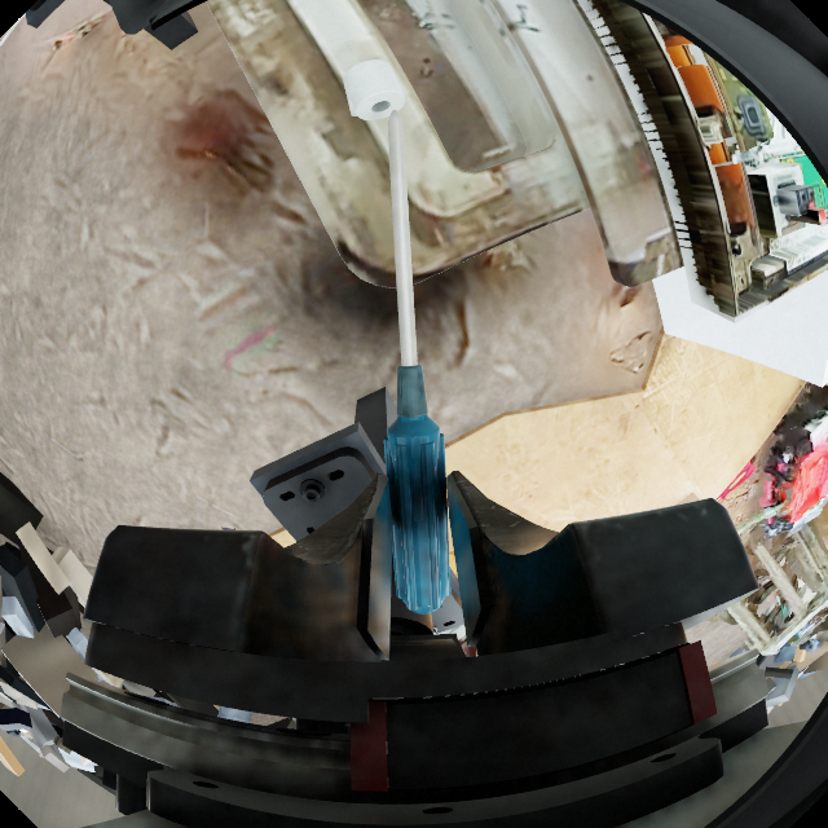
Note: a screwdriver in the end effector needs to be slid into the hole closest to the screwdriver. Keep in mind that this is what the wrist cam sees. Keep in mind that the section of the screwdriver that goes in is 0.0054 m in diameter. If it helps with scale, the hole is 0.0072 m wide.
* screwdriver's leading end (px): (394, 110)
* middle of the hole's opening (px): (381, 106)
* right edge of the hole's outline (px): (390, 103)
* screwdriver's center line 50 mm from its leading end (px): (401, 235)
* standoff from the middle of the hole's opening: 3.2 mm
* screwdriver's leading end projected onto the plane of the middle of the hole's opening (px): (391, 103)
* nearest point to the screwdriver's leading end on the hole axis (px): (383, 112)
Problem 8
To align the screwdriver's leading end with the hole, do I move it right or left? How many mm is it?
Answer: left, 4.0 mm
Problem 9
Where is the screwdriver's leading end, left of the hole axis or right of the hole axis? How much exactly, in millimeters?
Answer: right, 4.0 mm
